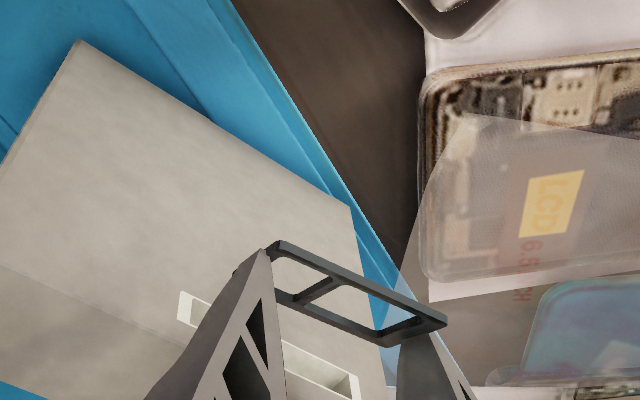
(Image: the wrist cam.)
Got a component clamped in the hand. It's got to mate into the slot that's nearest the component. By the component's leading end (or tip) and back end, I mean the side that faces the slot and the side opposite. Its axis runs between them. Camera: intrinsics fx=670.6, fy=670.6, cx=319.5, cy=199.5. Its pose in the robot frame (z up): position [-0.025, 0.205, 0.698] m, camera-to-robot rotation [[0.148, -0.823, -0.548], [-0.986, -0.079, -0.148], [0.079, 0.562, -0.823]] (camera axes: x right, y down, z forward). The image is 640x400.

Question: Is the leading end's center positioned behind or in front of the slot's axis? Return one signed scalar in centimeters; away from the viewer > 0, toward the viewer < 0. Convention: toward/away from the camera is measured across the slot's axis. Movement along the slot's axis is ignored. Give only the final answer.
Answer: -1.23
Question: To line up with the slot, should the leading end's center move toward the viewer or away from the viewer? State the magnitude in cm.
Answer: away, 1.23 cm
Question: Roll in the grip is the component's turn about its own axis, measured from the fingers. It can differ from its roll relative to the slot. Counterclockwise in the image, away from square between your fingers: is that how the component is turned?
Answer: No
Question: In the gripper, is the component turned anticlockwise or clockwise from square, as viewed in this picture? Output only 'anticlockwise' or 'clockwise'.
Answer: clockwise
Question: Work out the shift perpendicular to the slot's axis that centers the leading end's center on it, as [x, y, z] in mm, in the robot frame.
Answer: [-3.4, -5.8, -10.3]
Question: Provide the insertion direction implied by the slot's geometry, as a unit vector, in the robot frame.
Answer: [-0.87, 0.50, 0.00]
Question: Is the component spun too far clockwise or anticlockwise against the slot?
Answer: anticlockwise
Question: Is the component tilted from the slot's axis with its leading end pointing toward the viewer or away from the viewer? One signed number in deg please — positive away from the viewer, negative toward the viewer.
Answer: 20
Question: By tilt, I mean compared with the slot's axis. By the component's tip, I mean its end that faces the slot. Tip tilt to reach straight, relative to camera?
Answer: 20° toward the camera.
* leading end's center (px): [312, 314]
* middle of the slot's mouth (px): [275, 350]
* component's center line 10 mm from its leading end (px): [353, 294]
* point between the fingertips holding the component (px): [341, 296]
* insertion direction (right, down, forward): [-0.62, 0.67, 0.40]
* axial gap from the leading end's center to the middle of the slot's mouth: 1.81 cm
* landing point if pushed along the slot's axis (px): [243, 381]
